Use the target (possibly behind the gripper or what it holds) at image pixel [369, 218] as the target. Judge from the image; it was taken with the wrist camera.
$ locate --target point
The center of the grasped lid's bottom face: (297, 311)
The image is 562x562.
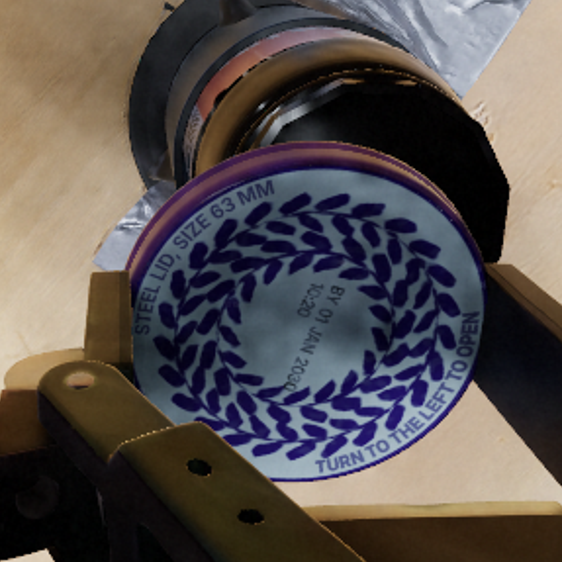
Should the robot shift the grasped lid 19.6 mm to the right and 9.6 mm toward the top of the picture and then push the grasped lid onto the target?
Not yet. Tilt the grasped lid's back end 2° to the left and 7° toward the top of the picture, pivoting on its leading end. Then make that move, and slide it straight on.
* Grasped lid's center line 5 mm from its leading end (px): (303, 325)
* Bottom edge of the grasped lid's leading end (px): (285, 460)
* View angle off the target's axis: 21°
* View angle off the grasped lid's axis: 31°
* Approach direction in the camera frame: [0.03, -0.25, 0.97]
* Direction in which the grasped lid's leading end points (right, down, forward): [-0.01, -0.36, 0.93]
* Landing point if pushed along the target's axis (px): (275, 260)
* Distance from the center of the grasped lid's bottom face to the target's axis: 21.9 mm
